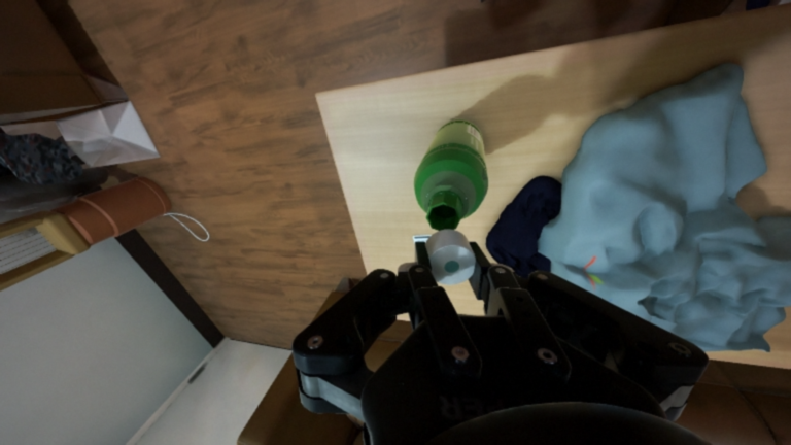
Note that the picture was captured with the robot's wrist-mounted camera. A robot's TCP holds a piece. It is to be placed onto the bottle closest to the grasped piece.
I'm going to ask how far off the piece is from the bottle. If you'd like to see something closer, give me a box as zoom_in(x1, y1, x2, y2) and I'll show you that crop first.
zoom_in(400, 160, 510, 270)
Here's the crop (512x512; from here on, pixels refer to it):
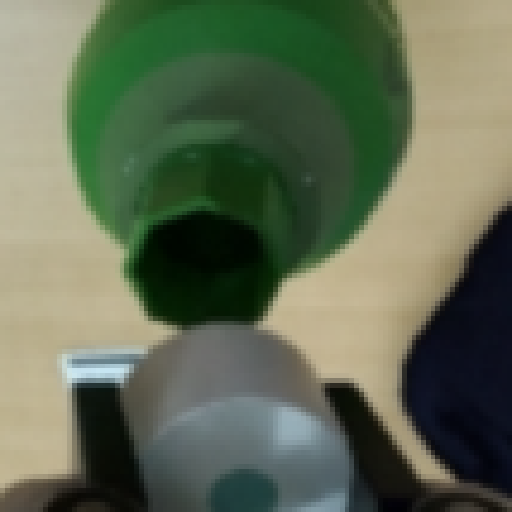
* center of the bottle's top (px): (202, 271)
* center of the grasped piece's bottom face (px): (217, 409)
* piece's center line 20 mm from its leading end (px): (241, 494)
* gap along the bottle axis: 16 mm
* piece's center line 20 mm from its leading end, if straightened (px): (204, 501)
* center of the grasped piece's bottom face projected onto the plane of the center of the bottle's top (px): (226, 349)
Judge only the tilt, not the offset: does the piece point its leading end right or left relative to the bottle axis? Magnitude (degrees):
left, 13°
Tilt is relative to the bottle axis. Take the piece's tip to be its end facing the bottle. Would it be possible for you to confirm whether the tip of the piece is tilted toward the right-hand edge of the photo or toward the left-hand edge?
It is tilted toward the left-hand edge.
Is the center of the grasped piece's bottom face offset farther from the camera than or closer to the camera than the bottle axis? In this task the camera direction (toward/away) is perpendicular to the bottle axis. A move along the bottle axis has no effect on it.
farther
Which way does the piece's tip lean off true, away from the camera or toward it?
Away
